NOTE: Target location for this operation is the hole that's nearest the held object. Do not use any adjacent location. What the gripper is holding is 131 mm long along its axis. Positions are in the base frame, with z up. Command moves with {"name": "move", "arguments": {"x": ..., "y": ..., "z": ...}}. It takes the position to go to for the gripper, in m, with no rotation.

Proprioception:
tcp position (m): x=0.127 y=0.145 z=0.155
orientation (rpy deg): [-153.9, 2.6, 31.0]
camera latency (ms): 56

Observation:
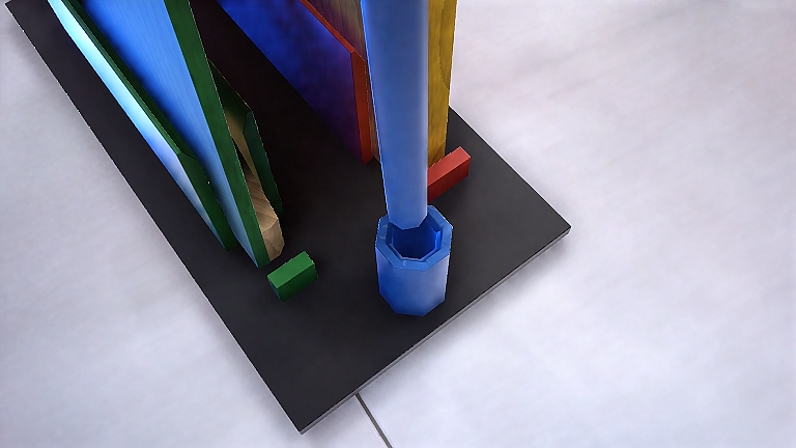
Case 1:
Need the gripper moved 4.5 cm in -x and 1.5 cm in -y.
{"name": "move", "arguments": {"x": 0.082, "y": 0.130, "z": 0.155}}
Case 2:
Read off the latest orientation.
[-153.9, 2.6, 31.0]
